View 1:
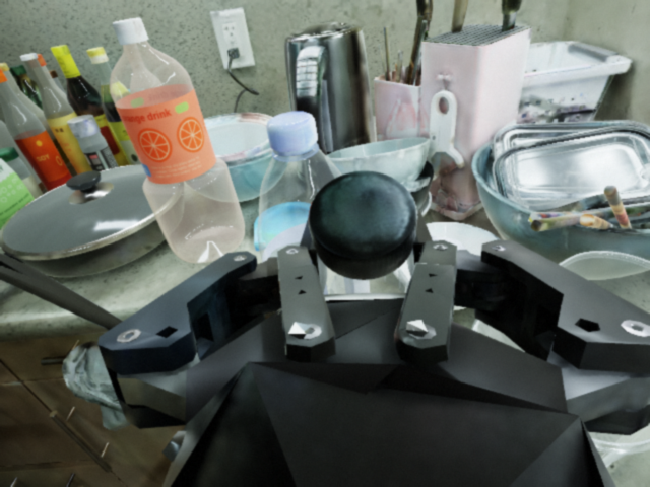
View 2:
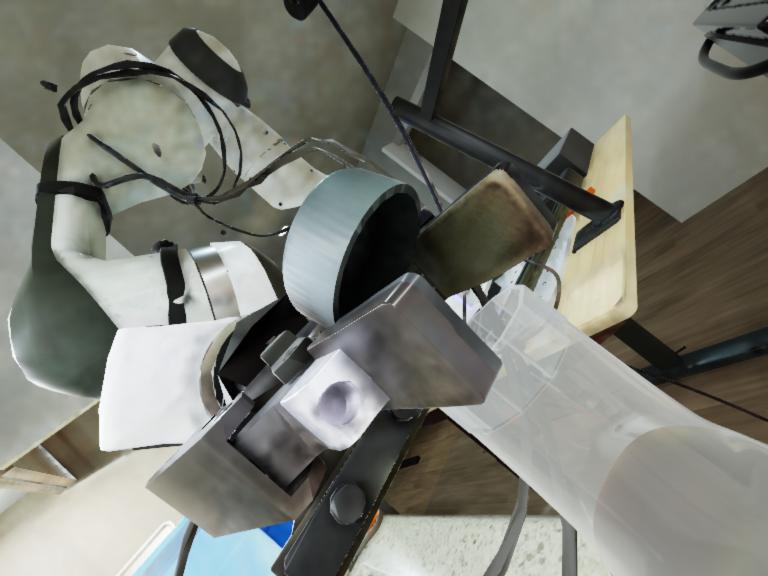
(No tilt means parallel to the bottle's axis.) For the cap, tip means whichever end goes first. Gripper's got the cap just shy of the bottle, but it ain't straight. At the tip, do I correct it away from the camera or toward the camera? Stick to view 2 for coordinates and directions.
Away

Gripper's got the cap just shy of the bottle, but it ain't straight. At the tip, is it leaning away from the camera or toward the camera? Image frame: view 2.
Toward

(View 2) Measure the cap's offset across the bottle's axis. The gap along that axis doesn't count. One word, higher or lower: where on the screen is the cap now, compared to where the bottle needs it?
higher

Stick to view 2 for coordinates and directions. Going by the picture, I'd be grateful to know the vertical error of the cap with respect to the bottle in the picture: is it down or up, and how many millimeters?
Up, 1 mm

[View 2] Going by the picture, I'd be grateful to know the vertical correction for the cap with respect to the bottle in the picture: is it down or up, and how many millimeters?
Down, 1 mm

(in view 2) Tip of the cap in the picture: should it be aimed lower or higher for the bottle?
lower

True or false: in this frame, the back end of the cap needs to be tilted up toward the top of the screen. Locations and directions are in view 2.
True
